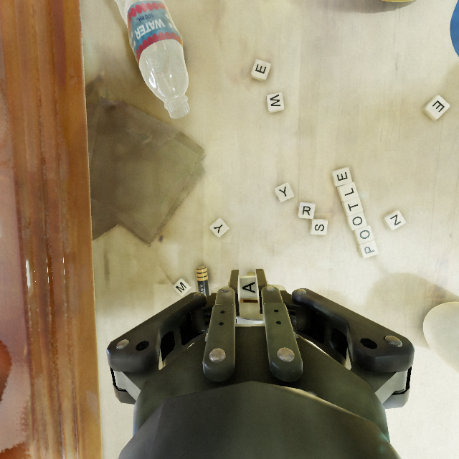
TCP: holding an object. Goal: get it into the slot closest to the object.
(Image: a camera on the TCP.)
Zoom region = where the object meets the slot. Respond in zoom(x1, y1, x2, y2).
zoom(190, 250, 290, 350)
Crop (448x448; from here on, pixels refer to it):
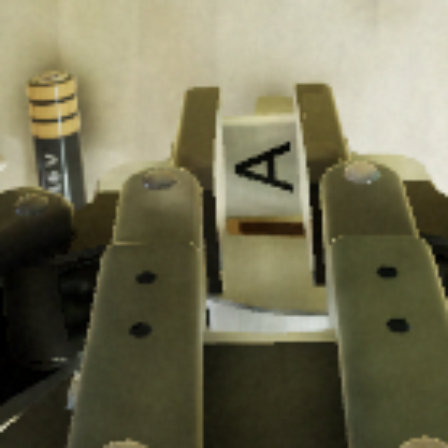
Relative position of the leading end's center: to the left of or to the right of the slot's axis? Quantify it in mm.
Left, 5 mm
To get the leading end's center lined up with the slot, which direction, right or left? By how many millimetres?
Right, 5 mm
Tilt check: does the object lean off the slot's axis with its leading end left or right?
Right
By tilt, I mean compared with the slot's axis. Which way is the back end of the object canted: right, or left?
It's canted left.
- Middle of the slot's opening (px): (289, 229)
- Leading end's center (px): (263, 212)
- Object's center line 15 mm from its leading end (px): (259, 139)
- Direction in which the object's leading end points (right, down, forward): [0.06, 0.99, 0.10]
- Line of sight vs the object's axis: 65.0°
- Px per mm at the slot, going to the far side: 2.3
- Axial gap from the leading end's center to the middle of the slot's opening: 3 mm
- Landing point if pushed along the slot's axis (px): (263, 228)
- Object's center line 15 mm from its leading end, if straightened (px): (263, 138)
